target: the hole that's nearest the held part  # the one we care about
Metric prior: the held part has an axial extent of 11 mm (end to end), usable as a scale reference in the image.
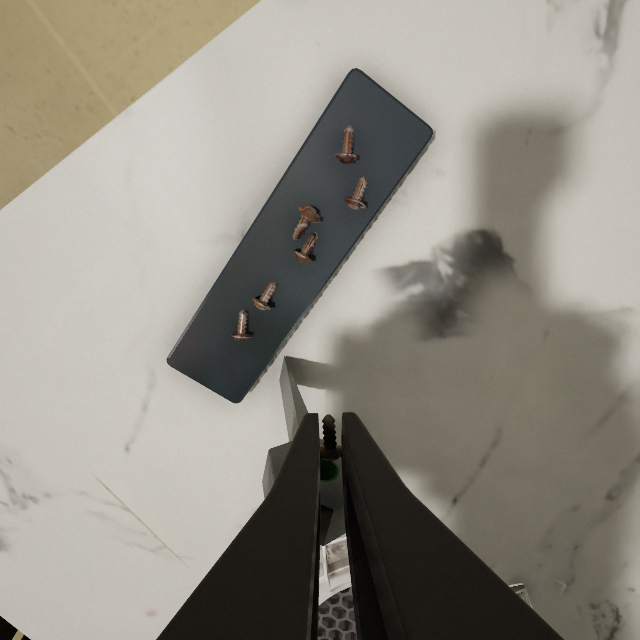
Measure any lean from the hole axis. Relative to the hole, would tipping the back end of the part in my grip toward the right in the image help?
Yes
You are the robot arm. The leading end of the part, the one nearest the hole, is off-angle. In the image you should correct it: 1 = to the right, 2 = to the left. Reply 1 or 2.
2
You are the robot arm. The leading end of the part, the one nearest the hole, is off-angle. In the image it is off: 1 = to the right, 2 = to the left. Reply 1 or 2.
1
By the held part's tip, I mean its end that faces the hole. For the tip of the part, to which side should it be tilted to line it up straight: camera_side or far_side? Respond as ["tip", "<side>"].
["tip", "far_side"]
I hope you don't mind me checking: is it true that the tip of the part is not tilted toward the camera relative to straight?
No
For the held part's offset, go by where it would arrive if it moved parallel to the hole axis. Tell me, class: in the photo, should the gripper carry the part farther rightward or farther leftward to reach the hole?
It should carry it farther leftward.
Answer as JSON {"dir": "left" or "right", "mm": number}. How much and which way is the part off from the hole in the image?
{"dir": "right", "mm": 1.9}
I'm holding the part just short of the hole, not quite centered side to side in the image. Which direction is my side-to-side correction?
Leftward.
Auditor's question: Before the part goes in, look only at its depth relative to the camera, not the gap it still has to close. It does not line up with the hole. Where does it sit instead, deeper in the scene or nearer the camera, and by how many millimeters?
Nearer the camera, 9.2 mm
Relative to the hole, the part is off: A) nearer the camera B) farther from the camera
A
